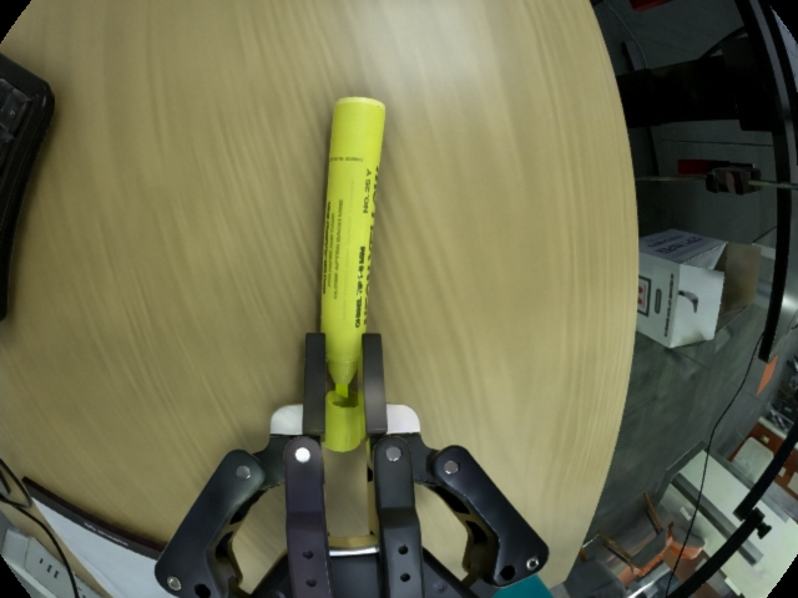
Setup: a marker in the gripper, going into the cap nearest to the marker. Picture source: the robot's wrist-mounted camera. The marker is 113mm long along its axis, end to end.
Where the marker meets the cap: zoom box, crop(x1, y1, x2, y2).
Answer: crop(280, 330, 410, 460)
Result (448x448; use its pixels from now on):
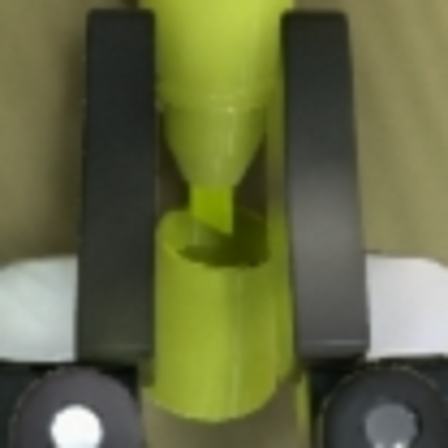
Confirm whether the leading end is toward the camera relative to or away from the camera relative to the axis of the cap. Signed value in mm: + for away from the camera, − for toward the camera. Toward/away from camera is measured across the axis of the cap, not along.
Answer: -0.1
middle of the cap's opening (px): (217, 235)
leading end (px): (219, 229)
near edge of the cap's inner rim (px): (215, 266)
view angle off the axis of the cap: 56°
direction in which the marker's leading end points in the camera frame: [-0.09, 0.96, 0.27]
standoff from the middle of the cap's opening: 1.0 mm
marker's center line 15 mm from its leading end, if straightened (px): (229, 121)
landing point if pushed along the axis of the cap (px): (218, 235)
